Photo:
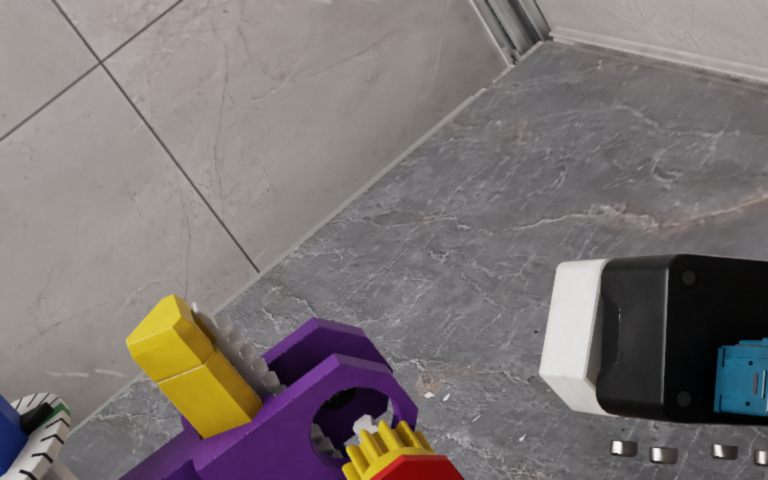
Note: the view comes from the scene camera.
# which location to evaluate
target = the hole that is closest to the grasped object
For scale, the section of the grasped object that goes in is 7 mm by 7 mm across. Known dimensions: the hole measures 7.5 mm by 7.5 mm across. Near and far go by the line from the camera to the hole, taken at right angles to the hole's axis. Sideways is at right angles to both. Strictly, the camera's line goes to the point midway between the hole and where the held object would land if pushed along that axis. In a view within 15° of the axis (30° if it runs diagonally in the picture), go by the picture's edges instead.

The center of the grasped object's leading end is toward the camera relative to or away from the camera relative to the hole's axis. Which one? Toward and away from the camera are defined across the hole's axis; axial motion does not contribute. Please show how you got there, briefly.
Leading end at (363, 422), hole at (333, 388)
Gap along the axis ≈ 22.5 mm
Pushed straight in, it lands at (345, 390)
Its miss has a component of 6.8 px away from the camera
Scale that way ≈ 2.62 px/mm
Offset = 6.8 / 2.62 = 2.6 mm
Final answer: away
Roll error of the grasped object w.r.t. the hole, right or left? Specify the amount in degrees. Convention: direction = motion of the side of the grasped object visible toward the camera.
1 degree left
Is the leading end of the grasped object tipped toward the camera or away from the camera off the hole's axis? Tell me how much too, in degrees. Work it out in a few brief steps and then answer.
If it were straight, the grasped object would be seen about 33° from end-on
It's seen about 34° from end-on
Its back end leans 34 - 33 = 1° away from the camera, so its leading end points toward the camera
Final answer: 1 degree toward
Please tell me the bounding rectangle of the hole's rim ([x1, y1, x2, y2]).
[318, 374, 349, 403]
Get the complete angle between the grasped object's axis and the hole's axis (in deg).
2
